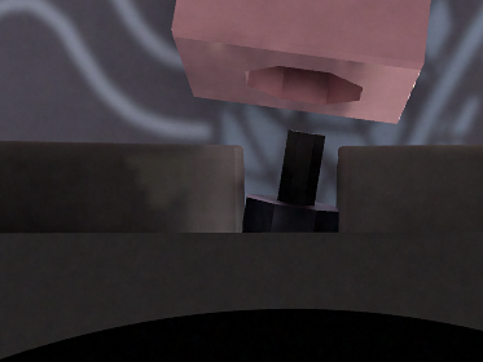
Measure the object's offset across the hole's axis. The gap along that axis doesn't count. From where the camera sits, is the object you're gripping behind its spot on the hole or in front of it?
Behind

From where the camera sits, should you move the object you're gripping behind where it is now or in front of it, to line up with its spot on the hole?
In front

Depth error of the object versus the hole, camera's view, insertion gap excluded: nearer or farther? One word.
farther

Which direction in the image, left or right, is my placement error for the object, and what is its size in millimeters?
Right, 0.9 mm

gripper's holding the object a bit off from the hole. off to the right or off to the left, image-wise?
to the right

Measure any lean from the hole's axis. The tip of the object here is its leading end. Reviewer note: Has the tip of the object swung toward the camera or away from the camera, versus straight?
The tip has swung 14° toward the camera.

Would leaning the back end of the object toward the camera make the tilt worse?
No

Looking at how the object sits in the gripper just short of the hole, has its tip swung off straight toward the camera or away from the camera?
Its tip has swung 14° toward the camera.
